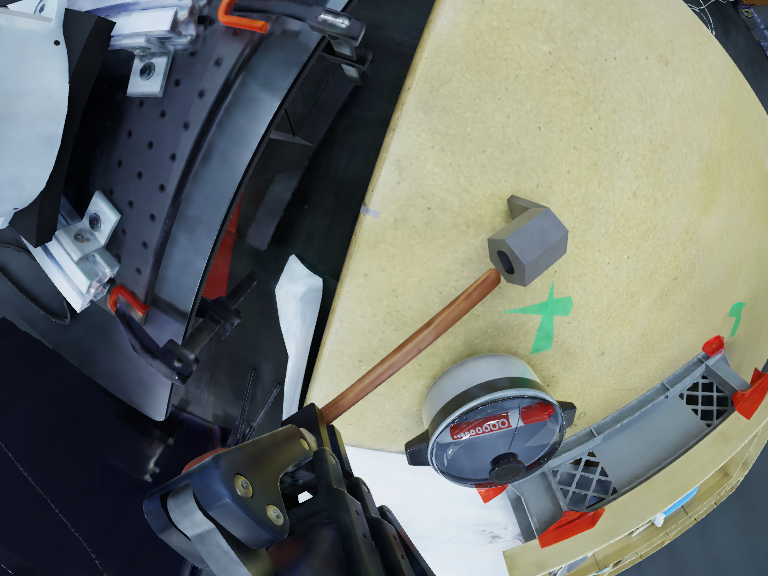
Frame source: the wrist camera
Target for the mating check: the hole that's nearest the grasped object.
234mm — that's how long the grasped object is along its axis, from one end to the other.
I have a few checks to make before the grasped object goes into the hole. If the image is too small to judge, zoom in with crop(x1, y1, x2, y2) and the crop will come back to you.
crop(420, 230, 520, 330)
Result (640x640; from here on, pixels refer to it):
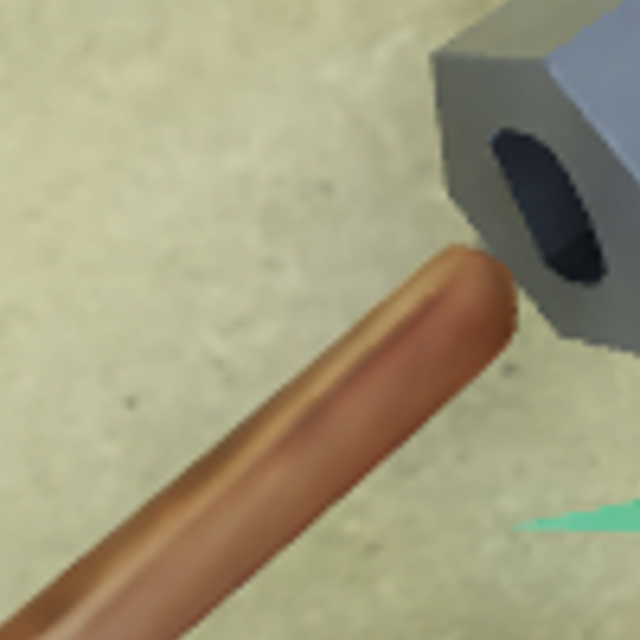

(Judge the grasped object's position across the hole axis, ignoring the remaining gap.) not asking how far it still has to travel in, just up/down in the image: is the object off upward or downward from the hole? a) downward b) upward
a

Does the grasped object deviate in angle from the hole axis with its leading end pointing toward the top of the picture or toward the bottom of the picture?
up

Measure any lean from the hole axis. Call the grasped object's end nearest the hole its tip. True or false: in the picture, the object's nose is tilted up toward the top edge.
True

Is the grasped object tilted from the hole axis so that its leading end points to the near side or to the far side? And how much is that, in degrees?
7 degrees to the far side

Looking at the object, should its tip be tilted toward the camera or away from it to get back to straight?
toward

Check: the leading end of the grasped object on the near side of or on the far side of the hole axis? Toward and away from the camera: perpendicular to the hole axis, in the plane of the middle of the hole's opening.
far side

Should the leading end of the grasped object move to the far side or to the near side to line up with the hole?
near side
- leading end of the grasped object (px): (505, 271)
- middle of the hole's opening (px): (551, 209)
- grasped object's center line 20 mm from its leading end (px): (368, 395)
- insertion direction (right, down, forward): [0.82, -0.55, 0.14]
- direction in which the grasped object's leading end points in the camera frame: [0.77, -0.58, 0.27]
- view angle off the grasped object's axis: 57 degrees
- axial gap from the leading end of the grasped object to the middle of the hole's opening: 6 mm
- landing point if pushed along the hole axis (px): (550, 237)
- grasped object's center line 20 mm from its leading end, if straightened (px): (348, 388)
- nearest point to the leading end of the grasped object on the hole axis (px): (506, 243)
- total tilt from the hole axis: 8 degrees
